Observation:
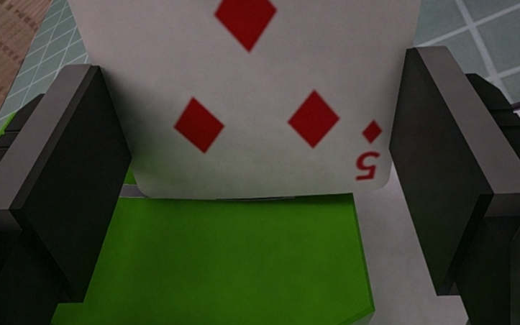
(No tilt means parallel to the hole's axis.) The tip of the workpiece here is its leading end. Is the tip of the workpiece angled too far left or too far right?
Too far right
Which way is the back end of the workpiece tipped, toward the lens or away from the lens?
Away from the lens
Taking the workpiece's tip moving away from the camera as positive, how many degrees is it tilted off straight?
-1.6°
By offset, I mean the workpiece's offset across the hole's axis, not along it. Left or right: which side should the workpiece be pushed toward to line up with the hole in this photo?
left
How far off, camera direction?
4.5 mm too close to the camera.
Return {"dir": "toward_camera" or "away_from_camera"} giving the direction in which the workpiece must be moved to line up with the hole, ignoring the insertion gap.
{"dir": "away_from_camera"}
